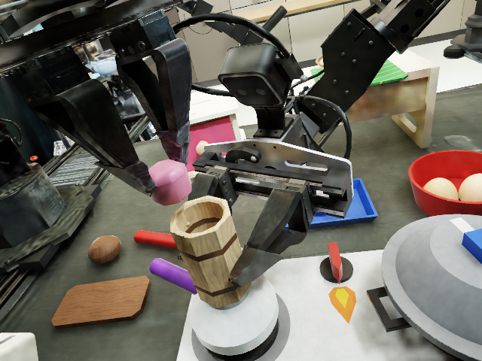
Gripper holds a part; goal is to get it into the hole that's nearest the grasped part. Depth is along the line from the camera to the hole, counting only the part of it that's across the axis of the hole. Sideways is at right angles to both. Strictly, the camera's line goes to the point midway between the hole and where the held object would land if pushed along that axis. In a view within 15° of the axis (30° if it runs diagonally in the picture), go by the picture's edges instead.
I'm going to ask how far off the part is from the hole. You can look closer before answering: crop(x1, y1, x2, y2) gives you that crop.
crop(100, 150, 230, 280)
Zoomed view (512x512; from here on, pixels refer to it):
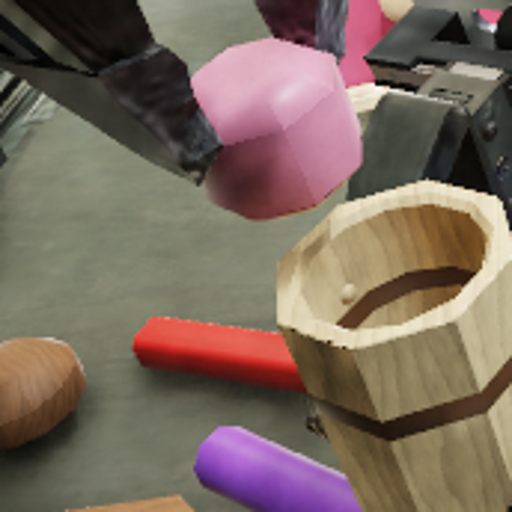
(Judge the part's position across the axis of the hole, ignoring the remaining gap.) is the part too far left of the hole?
yes
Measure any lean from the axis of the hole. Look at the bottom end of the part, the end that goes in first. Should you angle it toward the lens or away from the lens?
toward
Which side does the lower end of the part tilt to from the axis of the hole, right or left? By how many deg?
1° right
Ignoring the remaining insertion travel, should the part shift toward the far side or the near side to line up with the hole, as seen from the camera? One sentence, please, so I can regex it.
It should shift toward the near side.
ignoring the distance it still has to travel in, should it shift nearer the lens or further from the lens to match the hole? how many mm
nearer the lens, 15 mm
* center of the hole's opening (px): (392, 258)
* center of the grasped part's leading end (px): (295, 183)
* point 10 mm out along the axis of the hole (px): (376, 214)
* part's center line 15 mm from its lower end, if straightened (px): (267, 114)
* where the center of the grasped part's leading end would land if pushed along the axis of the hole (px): (318, 237)
